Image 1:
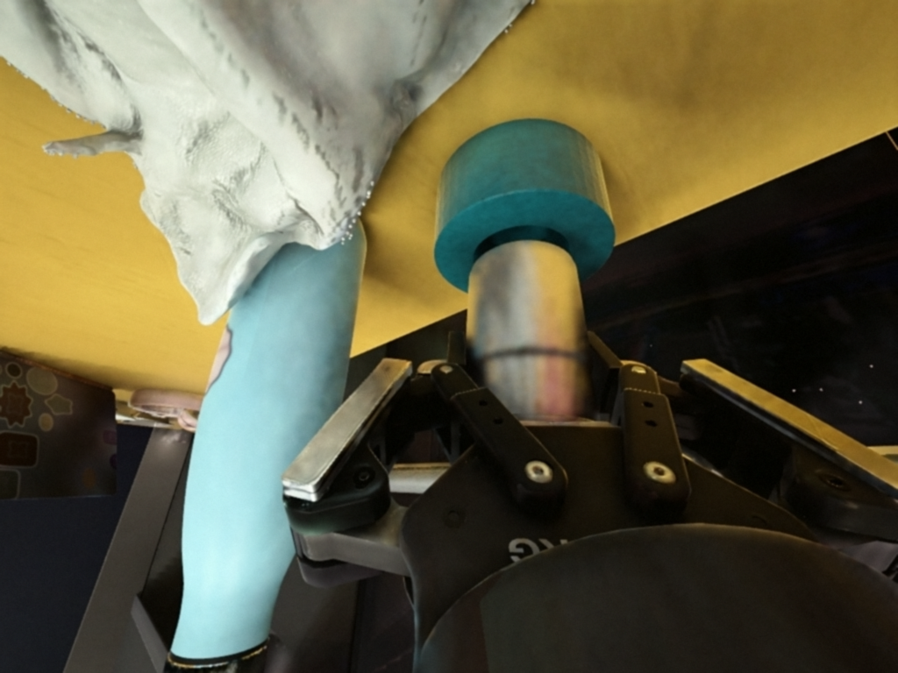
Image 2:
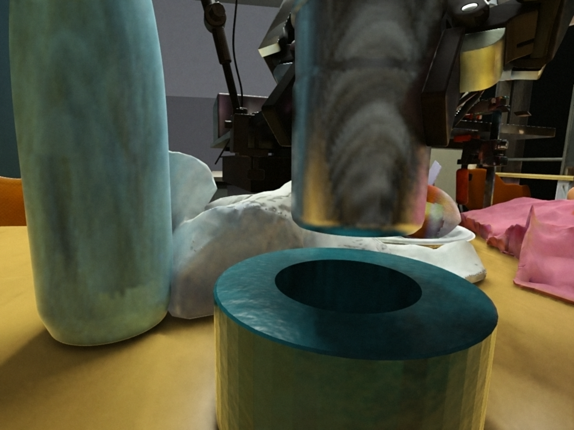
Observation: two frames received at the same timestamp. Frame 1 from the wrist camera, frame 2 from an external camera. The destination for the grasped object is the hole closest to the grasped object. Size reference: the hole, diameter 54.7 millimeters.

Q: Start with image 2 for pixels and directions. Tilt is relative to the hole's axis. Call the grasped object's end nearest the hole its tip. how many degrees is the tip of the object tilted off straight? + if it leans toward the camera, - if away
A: +3°
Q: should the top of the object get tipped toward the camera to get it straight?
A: yes
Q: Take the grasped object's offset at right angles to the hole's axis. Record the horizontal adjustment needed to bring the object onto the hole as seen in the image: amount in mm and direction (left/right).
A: 2.4 mm left
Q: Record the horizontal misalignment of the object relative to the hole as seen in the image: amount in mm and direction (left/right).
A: 2.4 mm right
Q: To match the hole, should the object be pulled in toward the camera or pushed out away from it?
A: Pulled in
